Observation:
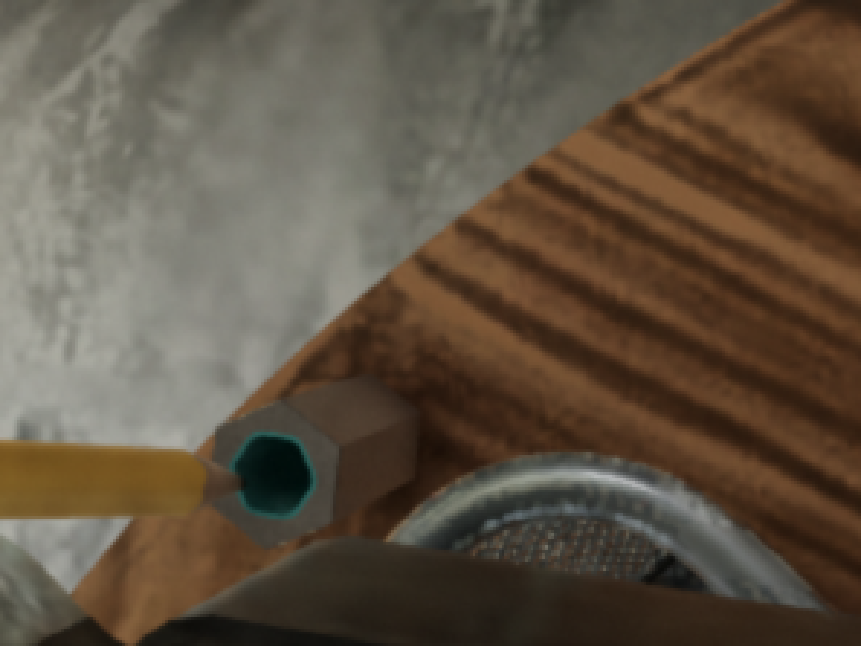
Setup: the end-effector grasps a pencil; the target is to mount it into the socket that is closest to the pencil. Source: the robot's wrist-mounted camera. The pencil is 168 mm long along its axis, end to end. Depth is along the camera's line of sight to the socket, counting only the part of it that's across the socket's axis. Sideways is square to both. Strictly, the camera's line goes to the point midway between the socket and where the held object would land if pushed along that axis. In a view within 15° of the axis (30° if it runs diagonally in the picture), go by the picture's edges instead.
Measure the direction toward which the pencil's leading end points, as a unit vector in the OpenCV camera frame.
[0.45, 0.17, 0.88]
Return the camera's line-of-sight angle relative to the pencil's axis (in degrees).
25 deg
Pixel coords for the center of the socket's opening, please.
[272, 475]
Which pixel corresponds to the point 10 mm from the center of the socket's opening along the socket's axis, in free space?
[247, 485]
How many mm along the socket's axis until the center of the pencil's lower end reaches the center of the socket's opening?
3 mm
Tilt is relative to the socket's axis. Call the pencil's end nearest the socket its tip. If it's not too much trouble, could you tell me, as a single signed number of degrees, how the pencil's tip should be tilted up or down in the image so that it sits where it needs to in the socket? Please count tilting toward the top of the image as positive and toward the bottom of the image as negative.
+9°
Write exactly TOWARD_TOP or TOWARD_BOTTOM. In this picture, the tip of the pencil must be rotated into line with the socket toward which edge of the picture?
TOWARD_TOP
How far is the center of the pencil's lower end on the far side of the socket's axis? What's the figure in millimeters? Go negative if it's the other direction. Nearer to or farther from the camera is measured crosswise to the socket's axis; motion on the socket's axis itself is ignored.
3
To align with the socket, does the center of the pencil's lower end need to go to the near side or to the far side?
near side
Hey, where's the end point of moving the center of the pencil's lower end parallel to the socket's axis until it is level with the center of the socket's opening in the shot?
[252, 479]
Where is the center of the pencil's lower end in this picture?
[244, 483]
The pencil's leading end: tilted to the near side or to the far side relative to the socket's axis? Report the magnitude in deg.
near side, 4 deg
